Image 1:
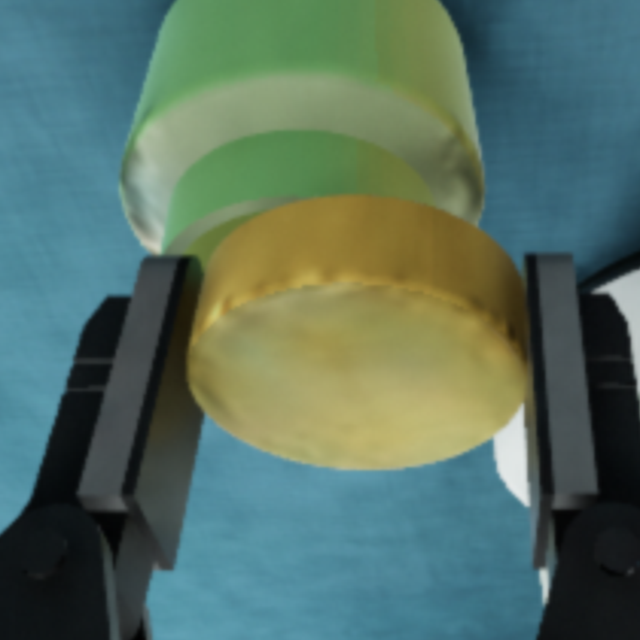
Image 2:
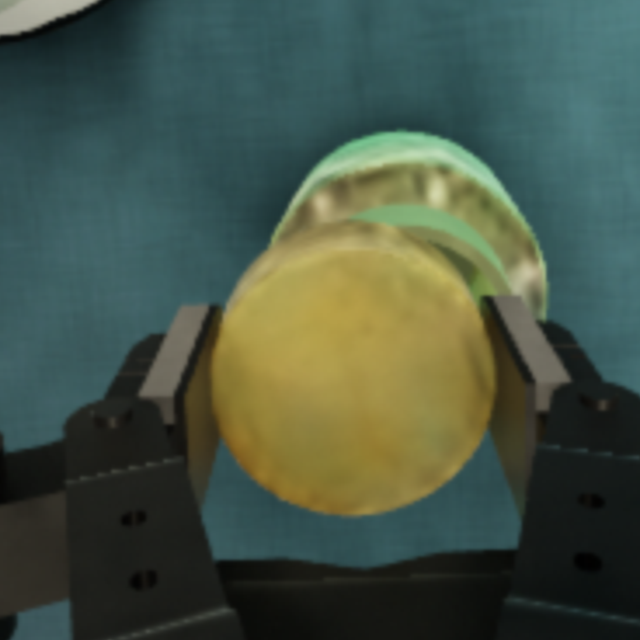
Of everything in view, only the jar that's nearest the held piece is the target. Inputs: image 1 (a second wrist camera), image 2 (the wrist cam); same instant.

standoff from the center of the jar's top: 3.1 mm
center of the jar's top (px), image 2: (404, 335)
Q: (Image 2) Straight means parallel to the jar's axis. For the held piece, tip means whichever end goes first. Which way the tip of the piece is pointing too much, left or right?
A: It points too much to the left.
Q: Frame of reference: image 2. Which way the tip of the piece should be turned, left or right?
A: It should be turned to the right.
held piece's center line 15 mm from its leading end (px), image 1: (358, 389)
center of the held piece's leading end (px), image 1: (365, 301)
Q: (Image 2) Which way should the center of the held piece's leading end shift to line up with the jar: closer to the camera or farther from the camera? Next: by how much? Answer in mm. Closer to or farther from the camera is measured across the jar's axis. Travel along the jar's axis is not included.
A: closer, 0.9 mm
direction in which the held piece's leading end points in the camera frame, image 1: [0.00, -0.70, 0.71]
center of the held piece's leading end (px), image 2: (351, 345)
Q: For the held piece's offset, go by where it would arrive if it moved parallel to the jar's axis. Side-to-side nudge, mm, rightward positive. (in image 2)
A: 9.5 mm
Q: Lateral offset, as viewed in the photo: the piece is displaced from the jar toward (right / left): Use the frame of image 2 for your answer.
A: Left
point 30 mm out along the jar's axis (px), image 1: (291, 476)
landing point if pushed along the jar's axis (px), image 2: (352, 338)
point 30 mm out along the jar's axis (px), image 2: (407, 423)
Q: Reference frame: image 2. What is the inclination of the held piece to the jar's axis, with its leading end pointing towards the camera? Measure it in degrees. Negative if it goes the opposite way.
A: +0.2
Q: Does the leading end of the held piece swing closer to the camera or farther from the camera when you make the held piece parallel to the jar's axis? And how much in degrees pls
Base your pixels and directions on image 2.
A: farther, 0.2°
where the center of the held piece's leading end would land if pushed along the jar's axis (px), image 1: (365, 285)
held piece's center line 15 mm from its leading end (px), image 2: (353, 387)
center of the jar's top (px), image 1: (301, 290)
